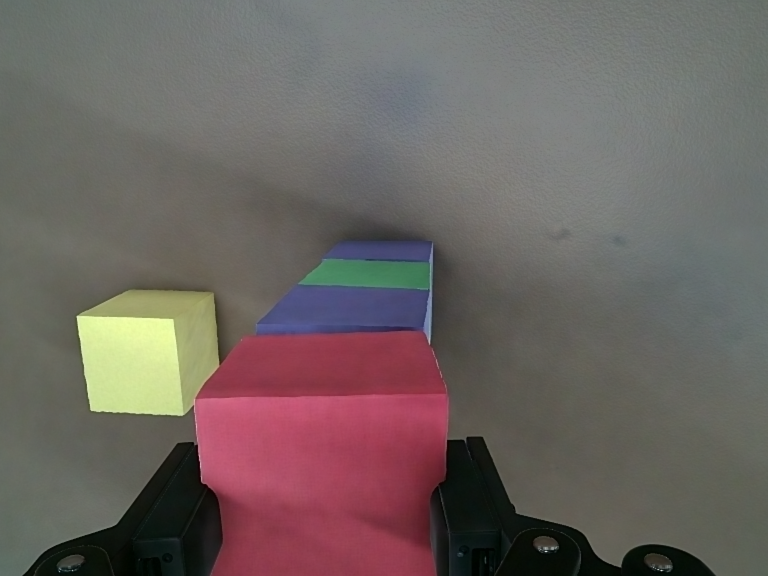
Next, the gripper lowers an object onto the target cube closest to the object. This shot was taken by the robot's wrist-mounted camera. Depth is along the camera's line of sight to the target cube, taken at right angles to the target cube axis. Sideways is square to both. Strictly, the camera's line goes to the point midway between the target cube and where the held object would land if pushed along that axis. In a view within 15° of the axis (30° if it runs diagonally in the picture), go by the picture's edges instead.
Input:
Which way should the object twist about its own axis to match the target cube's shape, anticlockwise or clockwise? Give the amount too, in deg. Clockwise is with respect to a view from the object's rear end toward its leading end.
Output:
1.1° clockwise
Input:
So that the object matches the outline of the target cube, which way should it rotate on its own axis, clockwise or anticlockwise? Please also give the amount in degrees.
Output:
1.1° clockwise
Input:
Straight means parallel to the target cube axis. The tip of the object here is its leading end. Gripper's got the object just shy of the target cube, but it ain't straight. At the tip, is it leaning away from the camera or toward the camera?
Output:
Away
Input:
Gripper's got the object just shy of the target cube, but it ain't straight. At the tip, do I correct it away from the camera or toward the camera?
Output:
Toward
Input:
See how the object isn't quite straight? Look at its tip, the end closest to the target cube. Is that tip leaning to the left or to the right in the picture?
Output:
Left
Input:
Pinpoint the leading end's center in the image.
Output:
(336, 417)
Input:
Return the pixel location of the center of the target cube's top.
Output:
(340, 406)
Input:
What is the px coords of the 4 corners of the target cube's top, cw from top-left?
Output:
(253, 321), (425, 326), (422, 486), (263, 477)
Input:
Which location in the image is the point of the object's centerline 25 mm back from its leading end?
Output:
(332, 450)
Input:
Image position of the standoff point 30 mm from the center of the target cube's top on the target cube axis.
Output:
(322, 449)
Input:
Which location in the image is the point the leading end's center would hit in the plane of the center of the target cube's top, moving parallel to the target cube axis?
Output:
(340, 406)
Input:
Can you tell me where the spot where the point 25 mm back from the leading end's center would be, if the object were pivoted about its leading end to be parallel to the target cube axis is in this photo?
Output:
(321, 455)
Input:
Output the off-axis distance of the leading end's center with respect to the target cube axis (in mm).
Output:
0.3
